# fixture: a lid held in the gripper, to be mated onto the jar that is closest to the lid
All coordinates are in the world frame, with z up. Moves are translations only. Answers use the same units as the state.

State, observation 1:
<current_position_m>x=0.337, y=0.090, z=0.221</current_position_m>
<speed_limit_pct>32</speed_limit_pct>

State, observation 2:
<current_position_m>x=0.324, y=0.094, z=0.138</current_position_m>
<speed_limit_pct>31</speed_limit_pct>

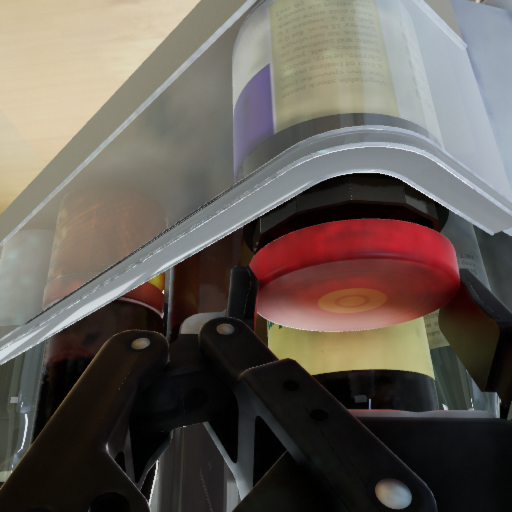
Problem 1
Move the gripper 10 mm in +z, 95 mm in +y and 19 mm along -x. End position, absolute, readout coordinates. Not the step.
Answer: x=0.305, y=0.189, z=0.148
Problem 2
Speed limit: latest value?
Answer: 31%
